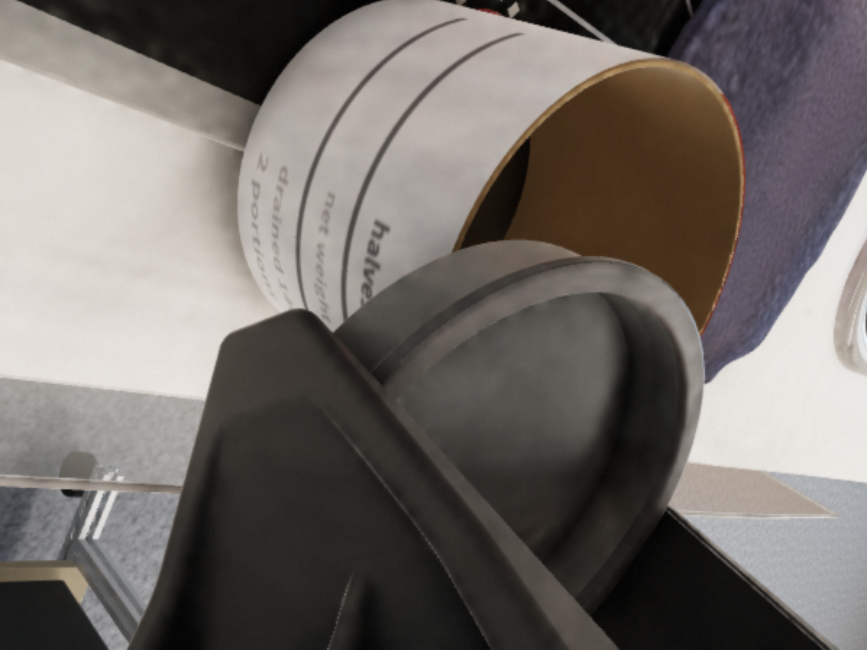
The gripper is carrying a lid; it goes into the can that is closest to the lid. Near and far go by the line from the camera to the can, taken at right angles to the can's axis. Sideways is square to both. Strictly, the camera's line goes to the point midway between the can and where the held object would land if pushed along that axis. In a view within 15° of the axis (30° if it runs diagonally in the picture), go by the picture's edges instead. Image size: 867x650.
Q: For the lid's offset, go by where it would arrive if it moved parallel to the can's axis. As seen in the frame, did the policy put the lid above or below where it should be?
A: Below
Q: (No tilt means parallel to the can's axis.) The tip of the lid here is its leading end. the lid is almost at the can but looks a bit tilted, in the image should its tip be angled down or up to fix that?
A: its tip should be angled down.
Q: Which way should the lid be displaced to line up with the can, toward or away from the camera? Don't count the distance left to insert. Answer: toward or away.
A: away
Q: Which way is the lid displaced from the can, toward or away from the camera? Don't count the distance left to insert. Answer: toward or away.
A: toward
